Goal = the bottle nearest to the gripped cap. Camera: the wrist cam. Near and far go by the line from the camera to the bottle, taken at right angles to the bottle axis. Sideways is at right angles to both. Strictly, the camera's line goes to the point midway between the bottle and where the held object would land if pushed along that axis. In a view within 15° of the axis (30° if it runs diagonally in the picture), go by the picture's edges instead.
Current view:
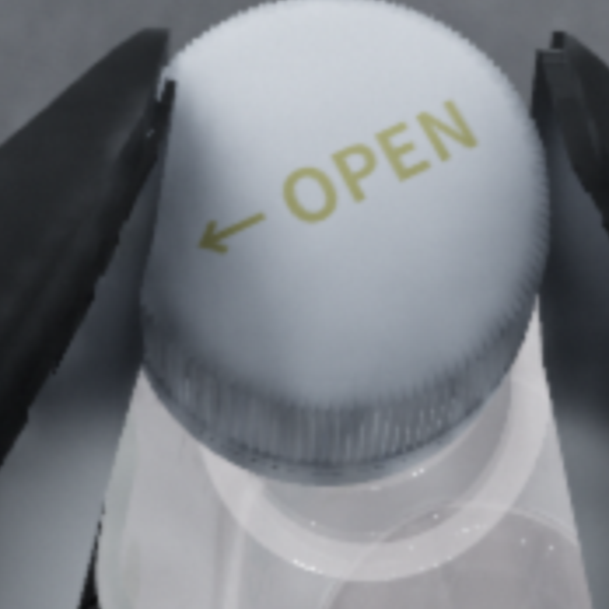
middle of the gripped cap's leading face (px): (326, 270)
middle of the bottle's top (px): (353, 324)
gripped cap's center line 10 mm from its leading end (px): (332, 211)
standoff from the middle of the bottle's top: 12.5 mm
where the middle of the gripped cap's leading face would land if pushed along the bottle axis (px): (346, 327)

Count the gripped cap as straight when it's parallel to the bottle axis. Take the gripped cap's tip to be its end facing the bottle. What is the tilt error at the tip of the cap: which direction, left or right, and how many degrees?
Left, 9.9°

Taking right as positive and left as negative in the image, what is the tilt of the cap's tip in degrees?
-9.9°

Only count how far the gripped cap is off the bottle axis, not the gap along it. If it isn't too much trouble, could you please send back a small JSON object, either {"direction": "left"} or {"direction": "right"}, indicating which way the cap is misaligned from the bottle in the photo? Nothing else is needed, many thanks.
{"direction": "left"}

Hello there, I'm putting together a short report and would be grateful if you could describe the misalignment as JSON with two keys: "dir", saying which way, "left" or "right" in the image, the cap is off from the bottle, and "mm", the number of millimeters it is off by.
{"dir": "left", "mm": 0.6}
